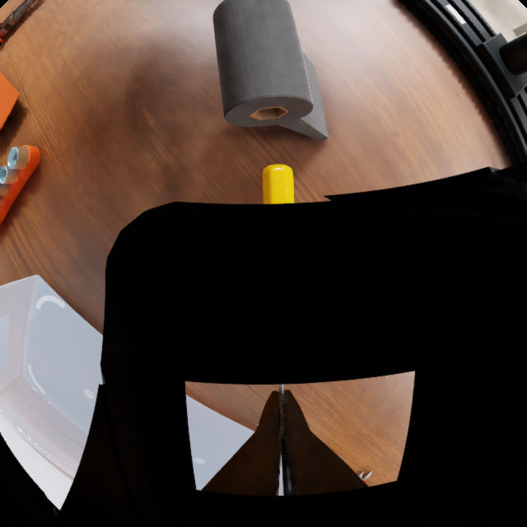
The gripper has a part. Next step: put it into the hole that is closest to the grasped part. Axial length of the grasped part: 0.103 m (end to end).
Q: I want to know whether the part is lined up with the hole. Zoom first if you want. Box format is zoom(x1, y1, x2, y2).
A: zoom(200, 90, 340, 230)
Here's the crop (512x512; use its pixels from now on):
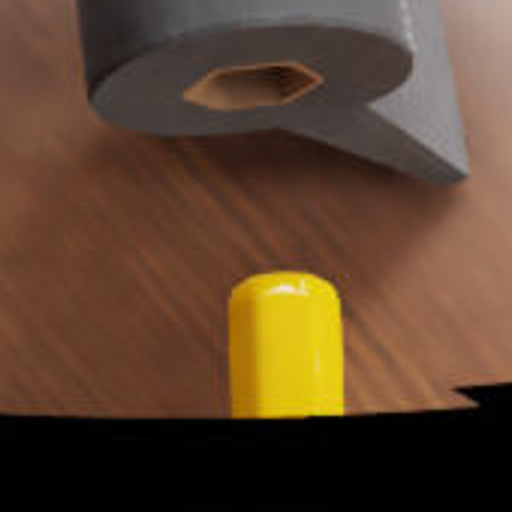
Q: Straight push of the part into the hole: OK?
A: No. Tilt the part's tail end 6° right and 3° to the far side, pivoting on its leading end. Shift the part 3 mm to the near side. Then guide it straight in.
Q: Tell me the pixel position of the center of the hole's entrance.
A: [252, 87]
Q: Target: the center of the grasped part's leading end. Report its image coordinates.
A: [283, 275]
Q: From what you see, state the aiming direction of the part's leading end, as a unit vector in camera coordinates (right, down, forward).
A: [-0.03, -0.98, -0.20]
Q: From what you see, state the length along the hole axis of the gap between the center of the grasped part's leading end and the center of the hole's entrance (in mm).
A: 17 mm
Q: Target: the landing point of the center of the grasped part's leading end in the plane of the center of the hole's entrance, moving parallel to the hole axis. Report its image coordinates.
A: [256, 95]
